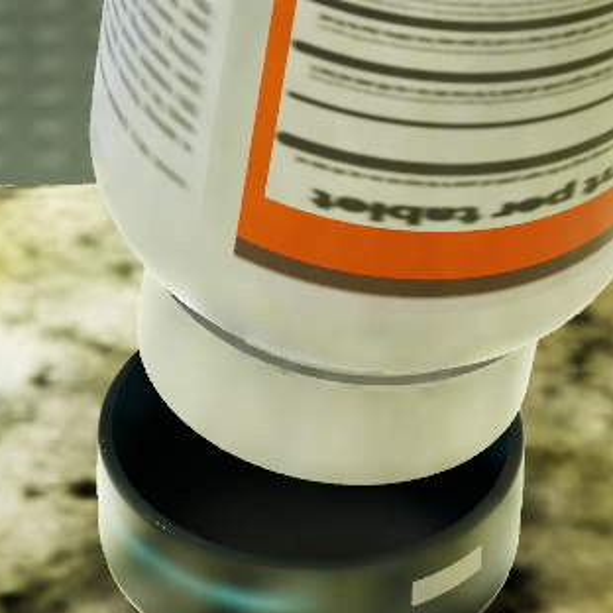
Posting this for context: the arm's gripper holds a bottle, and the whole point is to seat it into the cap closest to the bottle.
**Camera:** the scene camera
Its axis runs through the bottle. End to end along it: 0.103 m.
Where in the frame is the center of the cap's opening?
(311, 425)

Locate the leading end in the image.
(333, 344)

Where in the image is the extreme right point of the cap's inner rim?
(512, 430)

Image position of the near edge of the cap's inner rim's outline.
(307, 562)

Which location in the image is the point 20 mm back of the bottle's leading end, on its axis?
(363, 182)

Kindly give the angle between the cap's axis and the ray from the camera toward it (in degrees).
49

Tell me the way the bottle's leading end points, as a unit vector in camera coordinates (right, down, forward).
[-0.13, 0.71, 0.70]

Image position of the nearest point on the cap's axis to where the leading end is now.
(312, 381)

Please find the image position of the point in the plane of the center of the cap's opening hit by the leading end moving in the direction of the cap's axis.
(332, 387)

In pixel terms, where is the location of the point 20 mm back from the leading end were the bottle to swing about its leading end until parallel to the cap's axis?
(338, 173)

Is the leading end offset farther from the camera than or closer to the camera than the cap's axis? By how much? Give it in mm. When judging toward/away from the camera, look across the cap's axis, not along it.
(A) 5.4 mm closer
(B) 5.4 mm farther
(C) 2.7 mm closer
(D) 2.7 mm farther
B

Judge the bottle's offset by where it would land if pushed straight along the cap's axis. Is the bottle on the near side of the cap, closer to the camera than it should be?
No

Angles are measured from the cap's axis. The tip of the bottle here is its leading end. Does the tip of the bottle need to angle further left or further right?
Further right

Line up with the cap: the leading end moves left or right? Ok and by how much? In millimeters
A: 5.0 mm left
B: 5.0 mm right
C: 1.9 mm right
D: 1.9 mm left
D

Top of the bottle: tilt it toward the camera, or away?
Away
